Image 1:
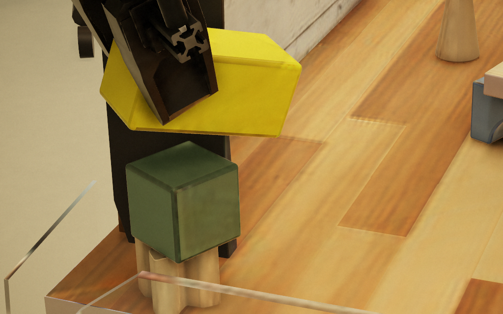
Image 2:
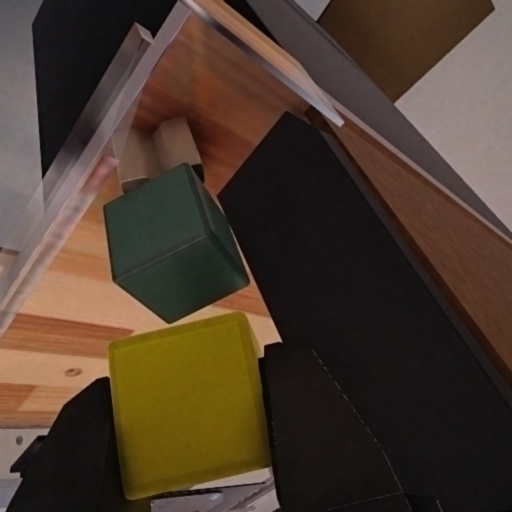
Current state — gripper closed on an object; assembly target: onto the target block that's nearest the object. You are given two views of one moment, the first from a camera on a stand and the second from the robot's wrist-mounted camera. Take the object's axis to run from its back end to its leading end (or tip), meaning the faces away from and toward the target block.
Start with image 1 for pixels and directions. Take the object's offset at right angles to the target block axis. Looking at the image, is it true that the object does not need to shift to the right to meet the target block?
Yes
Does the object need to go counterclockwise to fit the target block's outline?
Yes
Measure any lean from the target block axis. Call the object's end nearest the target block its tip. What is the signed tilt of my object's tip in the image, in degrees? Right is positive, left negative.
-18.8°
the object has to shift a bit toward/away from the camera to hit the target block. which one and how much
toward, 0.8 mm
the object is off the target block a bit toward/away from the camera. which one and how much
away, 0.8 mm
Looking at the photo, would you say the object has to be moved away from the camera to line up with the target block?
No
